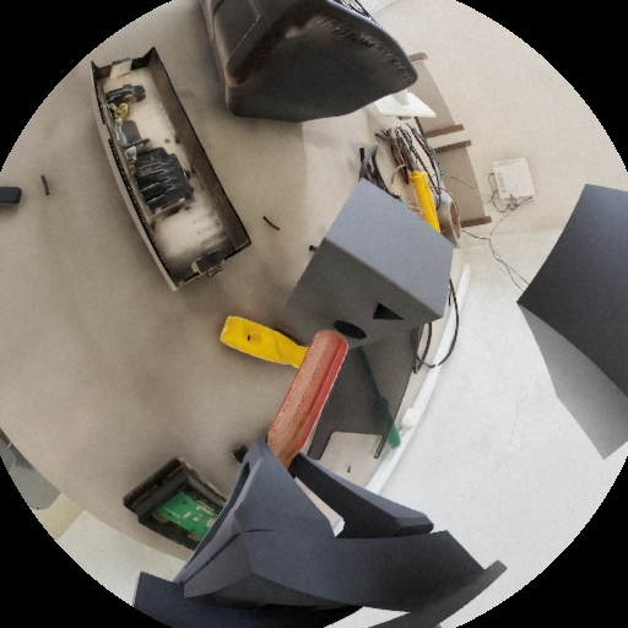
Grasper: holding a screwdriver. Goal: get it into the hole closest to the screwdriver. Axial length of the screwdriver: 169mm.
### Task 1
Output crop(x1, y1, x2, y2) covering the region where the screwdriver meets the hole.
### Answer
crop(200, 270, 380, 450)
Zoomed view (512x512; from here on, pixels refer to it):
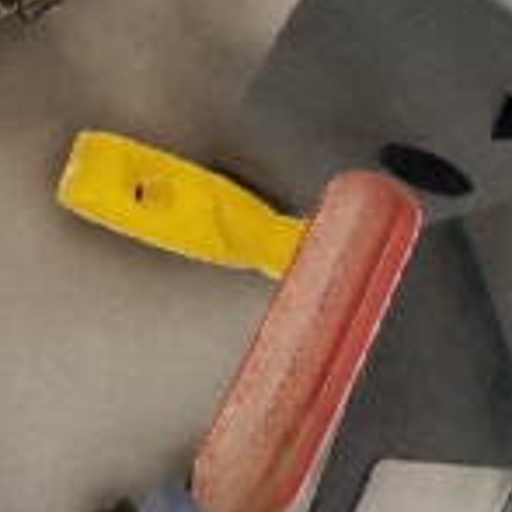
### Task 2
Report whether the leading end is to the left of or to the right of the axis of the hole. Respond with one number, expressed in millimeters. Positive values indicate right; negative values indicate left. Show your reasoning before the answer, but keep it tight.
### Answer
Leading end at [384, 180], hole at [423, 172]
Gap along the axis ≈ 5.8 mm
Pushed straight in, it lands at [396, 153]
Its miss has a component of 32.3 px left
Scale that way ≈ 5.37 px/mm
Offset = 32.3 / 5.37 = 6.0 mm
Final answer: -6.0
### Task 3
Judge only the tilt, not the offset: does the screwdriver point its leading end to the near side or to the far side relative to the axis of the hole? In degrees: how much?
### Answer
0°
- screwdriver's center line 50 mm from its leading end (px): [265, 438]
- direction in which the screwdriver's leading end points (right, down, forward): [0.41, -0.83, 0.37]
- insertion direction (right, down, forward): [0.42, -0.83, 0.37]
